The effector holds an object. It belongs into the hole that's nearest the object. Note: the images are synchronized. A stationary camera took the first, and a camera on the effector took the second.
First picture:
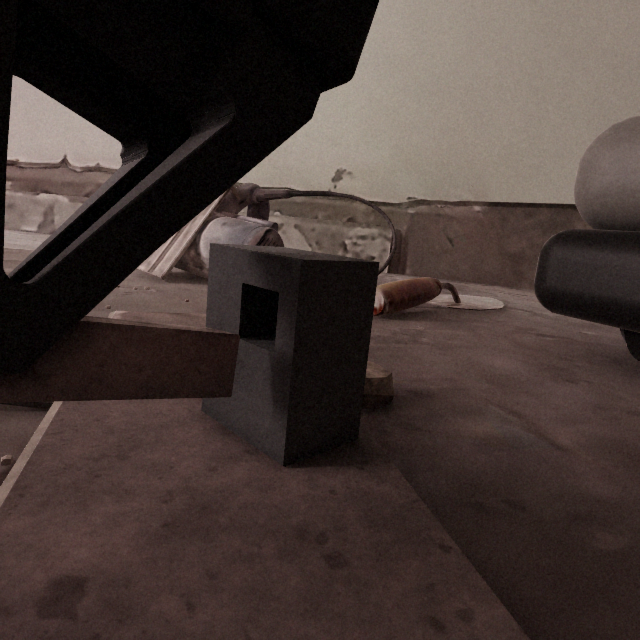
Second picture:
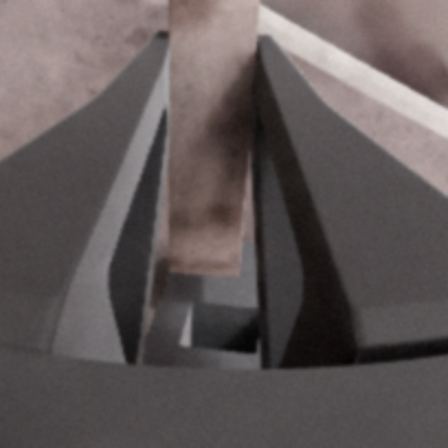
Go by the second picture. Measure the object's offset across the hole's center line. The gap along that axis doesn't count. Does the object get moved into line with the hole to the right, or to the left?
right
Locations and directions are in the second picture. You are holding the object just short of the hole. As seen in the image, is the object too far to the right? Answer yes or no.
No
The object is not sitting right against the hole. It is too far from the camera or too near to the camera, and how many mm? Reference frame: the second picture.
Too far from the camera, by 10 mm.
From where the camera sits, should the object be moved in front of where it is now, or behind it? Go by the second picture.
in front
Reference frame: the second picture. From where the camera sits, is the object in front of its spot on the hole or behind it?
behind
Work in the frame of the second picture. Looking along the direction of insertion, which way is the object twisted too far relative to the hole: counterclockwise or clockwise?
counterclockwise
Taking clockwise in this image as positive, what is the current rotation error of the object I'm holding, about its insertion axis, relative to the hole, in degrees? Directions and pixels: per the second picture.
-5.9°
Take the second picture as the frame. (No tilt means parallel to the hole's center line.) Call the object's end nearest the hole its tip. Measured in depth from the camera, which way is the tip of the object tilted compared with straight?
Away from the camera
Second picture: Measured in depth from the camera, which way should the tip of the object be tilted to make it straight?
Toward the camera
